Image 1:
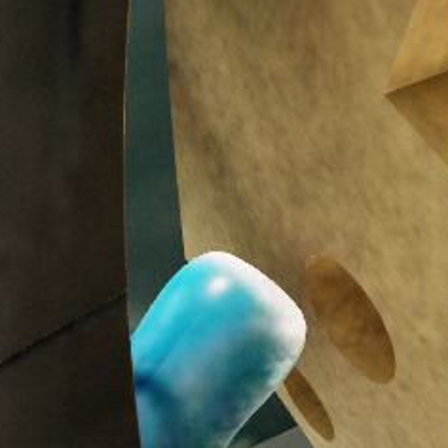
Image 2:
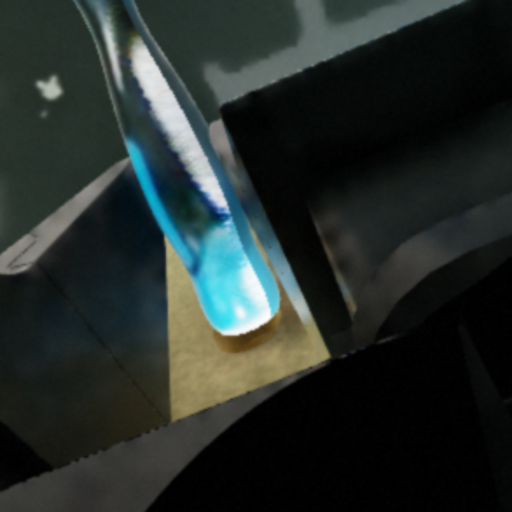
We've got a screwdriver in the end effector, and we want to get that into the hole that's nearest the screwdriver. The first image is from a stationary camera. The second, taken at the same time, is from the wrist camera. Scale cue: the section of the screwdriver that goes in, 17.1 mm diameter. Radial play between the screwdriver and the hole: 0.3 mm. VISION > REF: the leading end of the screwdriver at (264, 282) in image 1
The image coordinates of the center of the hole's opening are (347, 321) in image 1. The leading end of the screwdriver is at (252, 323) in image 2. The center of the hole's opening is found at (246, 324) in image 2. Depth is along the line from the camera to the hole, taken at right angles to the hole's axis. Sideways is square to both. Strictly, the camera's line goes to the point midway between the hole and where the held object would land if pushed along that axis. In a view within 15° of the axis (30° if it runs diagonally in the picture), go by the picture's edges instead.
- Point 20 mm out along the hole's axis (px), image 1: (203, 409)
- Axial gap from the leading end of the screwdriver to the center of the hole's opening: 6.5 mm
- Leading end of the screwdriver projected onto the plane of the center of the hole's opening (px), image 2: (262, 342)
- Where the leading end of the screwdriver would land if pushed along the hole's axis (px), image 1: (310, 257)
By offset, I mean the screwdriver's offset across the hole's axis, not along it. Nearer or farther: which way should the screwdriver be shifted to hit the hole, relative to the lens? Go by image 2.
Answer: Farther
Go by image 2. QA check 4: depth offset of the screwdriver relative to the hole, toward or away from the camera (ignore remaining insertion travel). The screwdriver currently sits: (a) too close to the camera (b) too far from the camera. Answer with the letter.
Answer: a
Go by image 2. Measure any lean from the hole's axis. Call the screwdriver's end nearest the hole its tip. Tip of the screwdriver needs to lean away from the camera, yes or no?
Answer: Yes
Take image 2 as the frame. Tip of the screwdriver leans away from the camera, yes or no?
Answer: No
